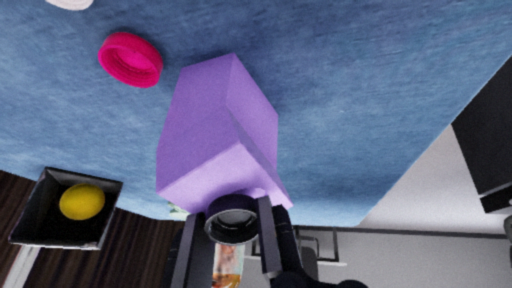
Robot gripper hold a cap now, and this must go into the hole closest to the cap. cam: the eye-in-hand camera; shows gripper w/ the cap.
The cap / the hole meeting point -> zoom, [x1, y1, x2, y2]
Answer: [170, 130, 300, 260]
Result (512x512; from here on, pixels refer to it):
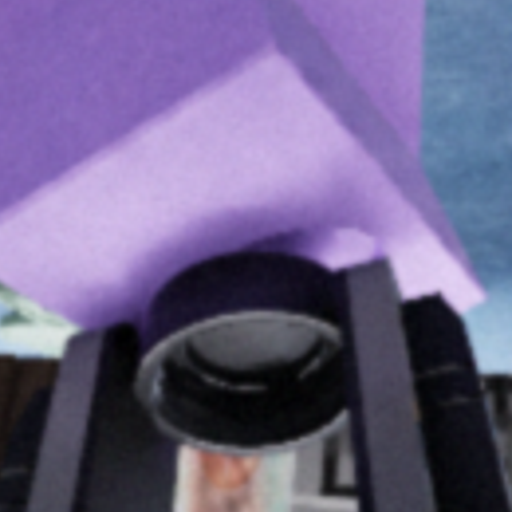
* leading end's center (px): (254, 321)
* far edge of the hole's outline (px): (304, 352)
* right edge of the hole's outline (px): (390, 264)
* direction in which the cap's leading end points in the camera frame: [-0.09, -0.57, 0.82]
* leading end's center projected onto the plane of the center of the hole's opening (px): (248, 300)

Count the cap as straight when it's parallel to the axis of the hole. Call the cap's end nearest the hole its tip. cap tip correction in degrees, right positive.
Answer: -12

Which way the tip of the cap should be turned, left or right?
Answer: It should be turned to the left.

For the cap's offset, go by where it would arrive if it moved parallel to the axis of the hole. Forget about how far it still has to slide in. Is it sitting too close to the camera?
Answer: Yes

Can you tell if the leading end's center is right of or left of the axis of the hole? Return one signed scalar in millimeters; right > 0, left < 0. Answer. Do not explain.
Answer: -5.4

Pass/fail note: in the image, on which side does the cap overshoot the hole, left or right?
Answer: Left

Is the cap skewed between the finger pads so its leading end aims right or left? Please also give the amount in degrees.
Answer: 0 degrees

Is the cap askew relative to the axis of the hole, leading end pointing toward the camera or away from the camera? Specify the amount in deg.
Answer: away, 8 degrees
